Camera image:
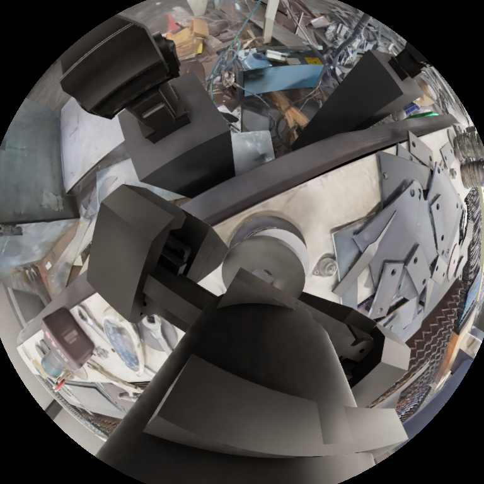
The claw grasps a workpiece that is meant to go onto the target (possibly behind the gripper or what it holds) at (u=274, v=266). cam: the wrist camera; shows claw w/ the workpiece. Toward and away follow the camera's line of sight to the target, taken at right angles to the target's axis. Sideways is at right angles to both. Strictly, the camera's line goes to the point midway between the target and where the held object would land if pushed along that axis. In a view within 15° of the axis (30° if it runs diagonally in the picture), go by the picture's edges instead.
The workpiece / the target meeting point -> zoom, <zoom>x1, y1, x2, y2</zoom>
<zoom>150, 200, 330, 380</zoom>
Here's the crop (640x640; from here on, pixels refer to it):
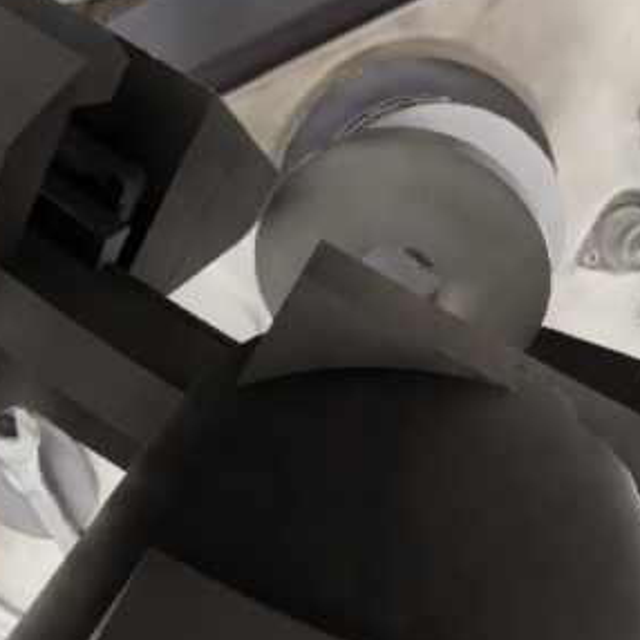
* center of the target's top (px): (442, 237)
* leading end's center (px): (403, 266)
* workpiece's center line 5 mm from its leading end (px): (399, 276)
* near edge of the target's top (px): (379, 119)
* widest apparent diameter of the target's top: 264 px
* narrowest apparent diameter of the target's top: 248 px
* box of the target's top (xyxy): [307, 103, 566, 357]
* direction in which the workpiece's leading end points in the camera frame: [0.27, -0.33, 0.90]
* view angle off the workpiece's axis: 31 deg
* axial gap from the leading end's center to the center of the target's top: 15.8 mm
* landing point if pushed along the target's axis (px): (395, 248)
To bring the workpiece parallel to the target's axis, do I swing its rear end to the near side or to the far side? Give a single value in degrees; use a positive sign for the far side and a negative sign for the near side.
-2
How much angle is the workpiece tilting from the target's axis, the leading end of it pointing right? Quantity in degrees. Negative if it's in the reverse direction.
20
